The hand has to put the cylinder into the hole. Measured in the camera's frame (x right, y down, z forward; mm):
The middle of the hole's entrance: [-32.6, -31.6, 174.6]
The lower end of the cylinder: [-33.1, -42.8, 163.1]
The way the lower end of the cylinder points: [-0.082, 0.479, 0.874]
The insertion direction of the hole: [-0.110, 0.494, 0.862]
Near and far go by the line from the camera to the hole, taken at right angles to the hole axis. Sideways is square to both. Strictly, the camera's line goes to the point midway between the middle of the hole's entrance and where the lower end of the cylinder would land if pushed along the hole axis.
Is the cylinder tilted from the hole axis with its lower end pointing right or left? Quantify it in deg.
Right, 2 degrees
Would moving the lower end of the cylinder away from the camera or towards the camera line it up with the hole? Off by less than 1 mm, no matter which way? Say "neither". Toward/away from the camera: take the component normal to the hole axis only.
Towards
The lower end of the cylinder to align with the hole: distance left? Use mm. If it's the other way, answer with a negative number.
-2
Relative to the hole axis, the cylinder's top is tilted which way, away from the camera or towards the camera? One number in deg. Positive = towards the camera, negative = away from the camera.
1
